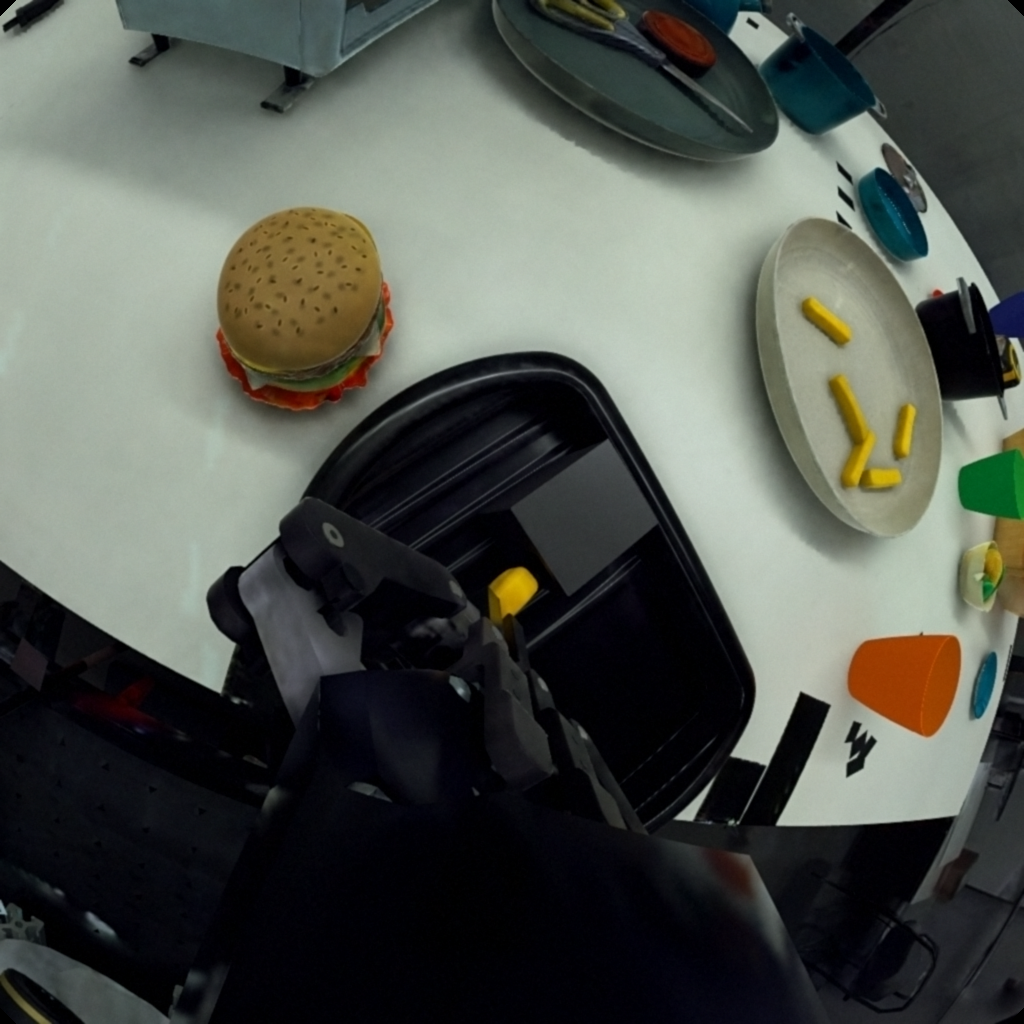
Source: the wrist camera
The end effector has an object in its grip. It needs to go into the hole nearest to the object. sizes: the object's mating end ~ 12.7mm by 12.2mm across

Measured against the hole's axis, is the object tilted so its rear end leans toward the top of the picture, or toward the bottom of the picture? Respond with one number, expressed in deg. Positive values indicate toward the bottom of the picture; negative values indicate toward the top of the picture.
9

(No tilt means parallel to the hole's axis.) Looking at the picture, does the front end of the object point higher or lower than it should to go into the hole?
higher

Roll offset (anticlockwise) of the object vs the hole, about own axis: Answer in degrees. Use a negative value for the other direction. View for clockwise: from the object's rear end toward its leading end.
0

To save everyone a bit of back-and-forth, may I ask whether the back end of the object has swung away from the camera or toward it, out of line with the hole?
Toward

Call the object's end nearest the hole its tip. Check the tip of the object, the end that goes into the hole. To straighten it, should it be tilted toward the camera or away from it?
Toward the camera

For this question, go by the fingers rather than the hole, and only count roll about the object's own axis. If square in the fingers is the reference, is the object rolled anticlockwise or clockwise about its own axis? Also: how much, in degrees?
anticlockwise, 2 degrees

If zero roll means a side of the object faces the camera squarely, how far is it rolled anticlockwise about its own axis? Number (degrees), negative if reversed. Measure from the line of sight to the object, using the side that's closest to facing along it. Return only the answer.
-18
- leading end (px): (527, 575)
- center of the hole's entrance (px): (538, 567)
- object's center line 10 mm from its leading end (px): (510, 593)
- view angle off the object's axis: 67 degrees
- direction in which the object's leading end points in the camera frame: [0.65, -0.61, 0.45]
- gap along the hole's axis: 5 mm
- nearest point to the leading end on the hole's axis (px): (527, 575)
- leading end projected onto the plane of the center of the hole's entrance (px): (538, 566)
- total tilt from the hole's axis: 14 degrees
